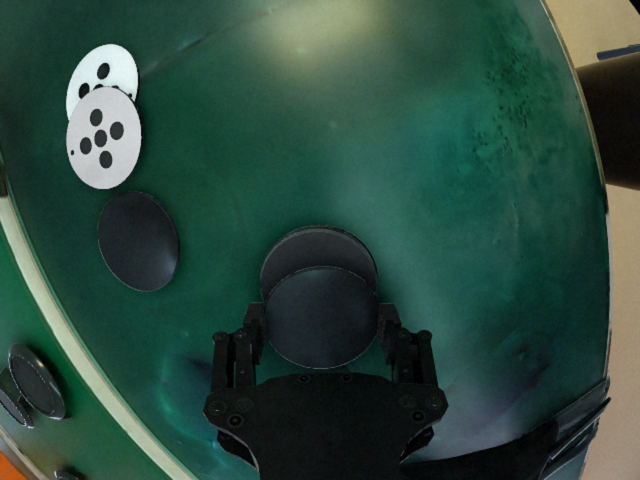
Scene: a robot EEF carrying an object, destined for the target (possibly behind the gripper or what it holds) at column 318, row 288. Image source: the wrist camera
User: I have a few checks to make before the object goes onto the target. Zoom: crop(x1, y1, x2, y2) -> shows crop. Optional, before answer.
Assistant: crop(200, 190, 440, 430)
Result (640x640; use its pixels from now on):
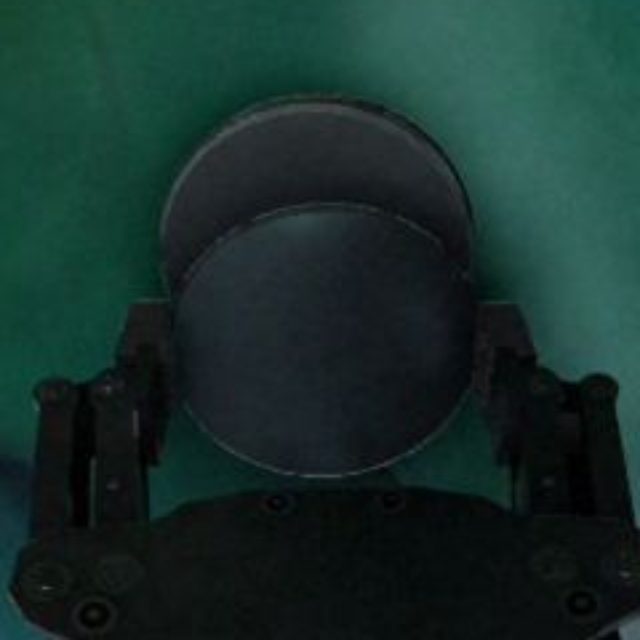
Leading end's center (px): (325, 347)
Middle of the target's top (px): (315, 262)
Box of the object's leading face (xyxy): [168, 201, 480, 466]
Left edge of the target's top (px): (157, 245)
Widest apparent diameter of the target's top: 316 px
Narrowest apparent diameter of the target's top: 287 px
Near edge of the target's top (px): (330, 106)
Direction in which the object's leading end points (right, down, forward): [-0.04, -0.29, 0.96]
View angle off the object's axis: 31°
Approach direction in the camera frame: [0.05, -0.26, 0.96]
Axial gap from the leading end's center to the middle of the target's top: 4 mm
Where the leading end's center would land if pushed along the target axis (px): (326, 336)
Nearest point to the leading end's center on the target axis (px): (314, 271)

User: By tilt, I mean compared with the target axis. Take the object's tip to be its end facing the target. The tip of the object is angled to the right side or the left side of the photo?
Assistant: It is angled to the left side.

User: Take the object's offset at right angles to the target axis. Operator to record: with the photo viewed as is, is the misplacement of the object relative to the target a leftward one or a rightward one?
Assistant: Rightward

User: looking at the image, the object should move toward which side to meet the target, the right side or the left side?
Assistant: the left side

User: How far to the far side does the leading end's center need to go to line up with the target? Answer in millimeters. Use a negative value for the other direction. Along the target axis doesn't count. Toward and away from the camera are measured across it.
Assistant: -17

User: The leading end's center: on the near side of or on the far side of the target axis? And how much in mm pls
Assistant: Far side, 17 mm

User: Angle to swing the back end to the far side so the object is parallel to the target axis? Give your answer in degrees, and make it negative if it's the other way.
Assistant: -1
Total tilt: 5°
